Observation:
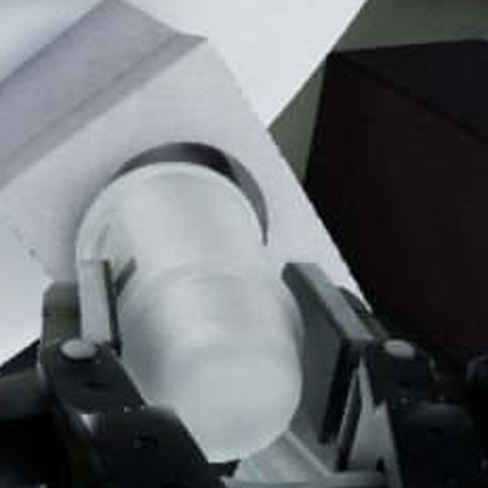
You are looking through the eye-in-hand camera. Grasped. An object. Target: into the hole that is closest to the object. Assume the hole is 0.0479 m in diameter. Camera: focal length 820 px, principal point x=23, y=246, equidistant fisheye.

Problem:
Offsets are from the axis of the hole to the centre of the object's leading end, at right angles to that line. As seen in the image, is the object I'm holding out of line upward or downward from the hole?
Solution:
downward
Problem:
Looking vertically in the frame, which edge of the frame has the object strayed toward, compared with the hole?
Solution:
The bottom edge
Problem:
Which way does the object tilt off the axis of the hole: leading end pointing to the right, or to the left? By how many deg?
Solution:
right, 5.6°
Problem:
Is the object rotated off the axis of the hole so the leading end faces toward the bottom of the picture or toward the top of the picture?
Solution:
up
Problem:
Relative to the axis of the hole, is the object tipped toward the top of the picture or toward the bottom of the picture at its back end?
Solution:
down
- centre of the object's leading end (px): x=169, y=252
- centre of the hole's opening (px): x=180, y=234
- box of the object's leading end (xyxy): [75, 161, 260, 336]
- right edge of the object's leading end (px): x=260, y=253
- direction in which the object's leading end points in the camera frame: [0.02, -0.36, 0.93]
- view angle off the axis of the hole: 22.6°
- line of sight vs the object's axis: 23.2°
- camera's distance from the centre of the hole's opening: 21.0 cm
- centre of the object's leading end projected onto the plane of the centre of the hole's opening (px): x=163, y=244
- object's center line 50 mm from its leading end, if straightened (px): x=232, y=332
